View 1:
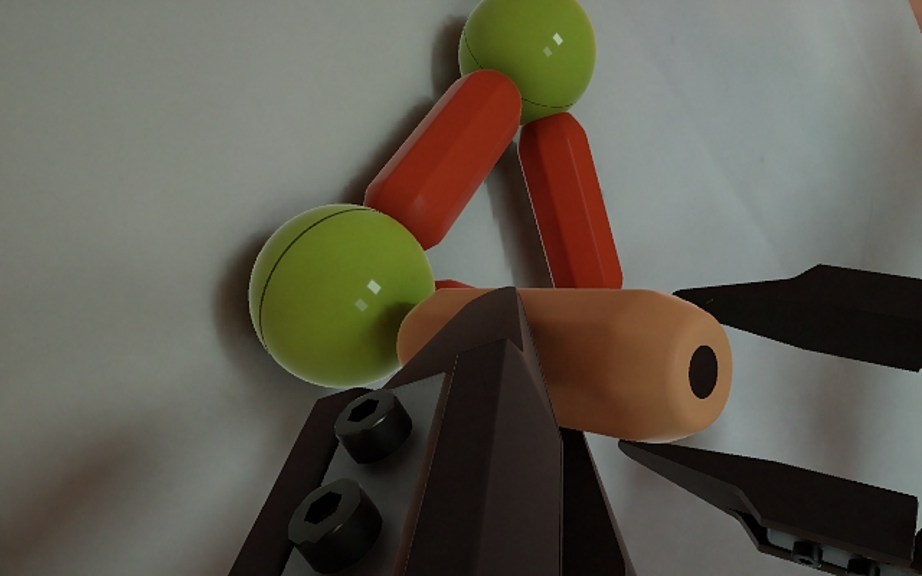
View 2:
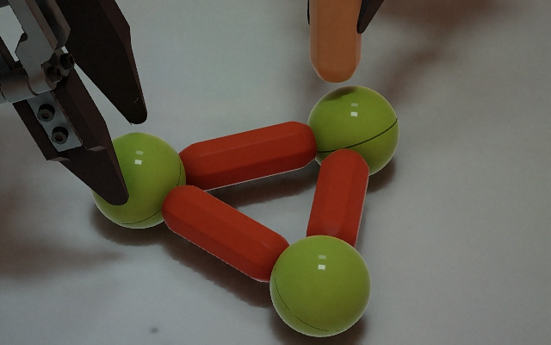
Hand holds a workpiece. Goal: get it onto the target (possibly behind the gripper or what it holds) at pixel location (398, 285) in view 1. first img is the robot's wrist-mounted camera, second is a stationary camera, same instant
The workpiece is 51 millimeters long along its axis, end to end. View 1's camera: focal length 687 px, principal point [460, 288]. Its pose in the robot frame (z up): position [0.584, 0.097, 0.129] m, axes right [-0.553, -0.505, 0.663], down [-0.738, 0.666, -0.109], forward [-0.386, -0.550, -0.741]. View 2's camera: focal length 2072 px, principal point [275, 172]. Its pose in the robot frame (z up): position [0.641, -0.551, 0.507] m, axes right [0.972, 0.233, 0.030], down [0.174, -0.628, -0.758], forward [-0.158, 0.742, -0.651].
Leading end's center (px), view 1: [426, 342]
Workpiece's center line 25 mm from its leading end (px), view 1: [536, 354]
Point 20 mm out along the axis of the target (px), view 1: [478, 270]
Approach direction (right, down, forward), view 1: [-0.66, 0.11, 0.74]
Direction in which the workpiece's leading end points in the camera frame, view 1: [-0.65, 0.00, 0.76]
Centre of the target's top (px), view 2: [355, 95]
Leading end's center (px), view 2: [335, 74]
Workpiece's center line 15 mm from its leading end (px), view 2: [335, 39]
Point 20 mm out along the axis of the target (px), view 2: [358, 52]
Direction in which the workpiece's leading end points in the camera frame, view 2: [0.01, 0.82, 0.57]
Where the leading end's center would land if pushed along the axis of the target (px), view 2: [334, 83]
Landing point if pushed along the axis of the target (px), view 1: [412, 344]

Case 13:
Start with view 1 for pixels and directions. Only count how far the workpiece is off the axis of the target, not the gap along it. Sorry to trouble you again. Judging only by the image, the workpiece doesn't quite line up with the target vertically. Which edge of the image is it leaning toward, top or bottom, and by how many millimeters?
Bottom, 10 mm

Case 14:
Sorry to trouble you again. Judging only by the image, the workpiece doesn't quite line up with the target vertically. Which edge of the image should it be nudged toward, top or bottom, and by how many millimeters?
Top, 10 mm

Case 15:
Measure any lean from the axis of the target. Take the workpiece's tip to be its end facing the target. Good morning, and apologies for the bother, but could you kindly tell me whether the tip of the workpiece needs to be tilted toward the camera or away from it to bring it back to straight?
Toward

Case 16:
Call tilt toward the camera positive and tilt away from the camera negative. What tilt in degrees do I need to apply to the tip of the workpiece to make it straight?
+2°

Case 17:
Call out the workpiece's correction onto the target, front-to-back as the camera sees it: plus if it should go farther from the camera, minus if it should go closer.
-1 mm

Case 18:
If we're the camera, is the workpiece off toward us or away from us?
away from us

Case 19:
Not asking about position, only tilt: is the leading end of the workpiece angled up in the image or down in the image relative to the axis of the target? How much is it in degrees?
6 degrees up

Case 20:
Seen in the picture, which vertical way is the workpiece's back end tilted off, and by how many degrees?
Down, 6°
